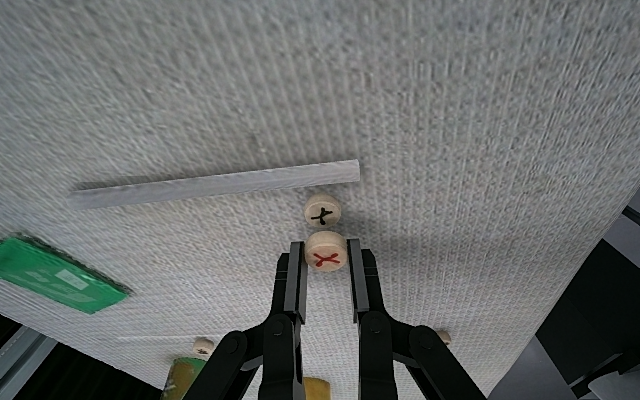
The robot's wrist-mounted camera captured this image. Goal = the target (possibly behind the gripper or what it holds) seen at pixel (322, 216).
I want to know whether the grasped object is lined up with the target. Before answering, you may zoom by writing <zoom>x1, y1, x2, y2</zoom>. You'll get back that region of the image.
<zoom>260, 180, 360, 280</zoom>
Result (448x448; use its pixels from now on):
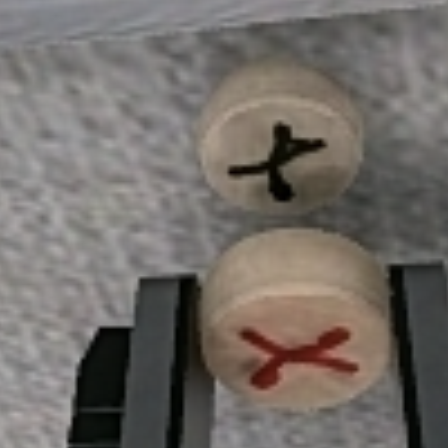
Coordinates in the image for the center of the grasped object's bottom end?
x=296, y=286
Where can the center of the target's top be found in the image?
x=280, y=163
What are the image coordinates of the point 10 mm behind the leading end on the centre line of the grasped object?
x=296, y=348
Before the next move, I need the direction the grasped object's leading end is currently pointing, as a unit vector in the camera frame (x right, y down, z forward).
[0.02, -0.61, 0.79]
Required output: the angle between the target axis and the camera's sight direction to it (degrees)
42
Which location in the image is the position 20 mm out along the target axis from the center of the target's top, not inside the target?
x=280, y=264
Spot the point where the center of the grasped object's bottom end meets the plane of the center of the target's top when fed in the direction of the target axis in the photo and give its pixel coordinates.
x=294, y=163
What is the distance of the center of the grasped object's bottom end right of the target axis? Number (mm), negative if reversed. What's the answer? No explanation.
+2.1
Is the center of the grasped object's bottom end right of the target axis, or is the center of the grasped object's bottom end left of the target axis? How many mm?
2.1 mm right
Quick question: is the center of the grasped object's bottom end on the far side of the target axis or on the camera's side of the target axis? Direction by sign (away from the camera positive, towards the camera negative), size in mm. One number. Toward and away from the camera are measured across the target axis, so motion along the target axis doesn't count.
+0.1
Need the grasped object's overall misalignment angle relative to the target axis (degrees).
1
